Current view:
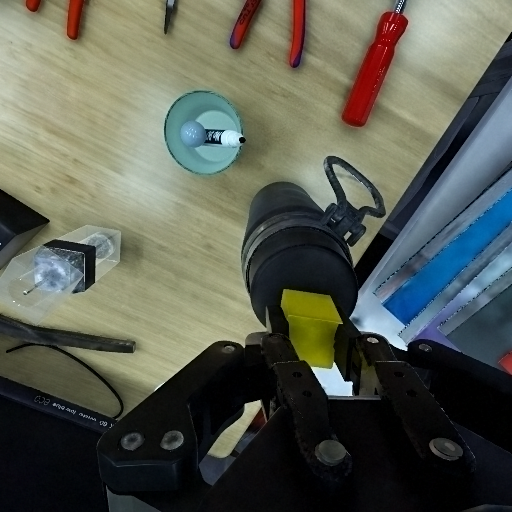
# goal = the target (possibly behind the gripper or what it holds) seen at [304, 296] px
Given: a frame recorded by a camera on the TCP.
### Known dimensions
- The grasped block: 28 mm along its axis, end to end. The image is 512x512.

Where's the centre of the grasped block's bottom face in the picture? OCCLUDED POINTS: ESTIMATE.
[302, 312]
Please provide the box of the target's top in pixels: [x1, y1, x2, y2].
[251, 246, 357, 341]
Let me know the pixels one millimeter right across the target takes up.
1.7
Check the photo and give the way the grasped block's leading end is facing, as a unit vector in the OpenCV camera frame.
[0.02, -0.34, 0.94]
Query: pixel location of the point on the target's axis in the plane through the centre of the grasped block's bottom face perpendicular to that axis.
[307, 305]
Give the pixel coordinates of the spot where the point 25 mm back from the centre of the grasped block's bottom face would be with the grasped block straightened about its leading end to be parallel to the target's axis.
[309, 338]
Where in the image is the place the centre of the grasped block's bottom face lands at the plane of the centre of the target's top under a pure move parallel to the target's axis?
[300, 304]
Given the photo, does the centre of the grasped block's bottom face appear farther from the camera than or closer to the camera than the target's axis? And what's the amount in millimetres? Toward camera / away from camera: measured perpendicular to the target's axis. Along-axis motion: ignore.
farther, 4.1 mm
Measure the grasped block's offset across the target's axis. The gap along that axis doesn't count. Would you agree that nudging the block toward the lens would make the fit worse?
No
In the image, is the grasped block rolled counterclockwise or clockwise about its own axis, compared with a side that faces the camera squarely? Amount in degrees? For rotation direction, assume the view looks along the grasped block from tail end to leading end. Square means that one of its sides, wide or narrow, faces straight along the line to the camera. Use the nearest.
clockwise, 22°
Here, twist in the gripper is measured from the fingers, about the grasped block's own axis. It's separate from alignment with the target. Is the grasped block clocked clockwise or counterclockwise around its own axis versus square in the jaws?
clockwise
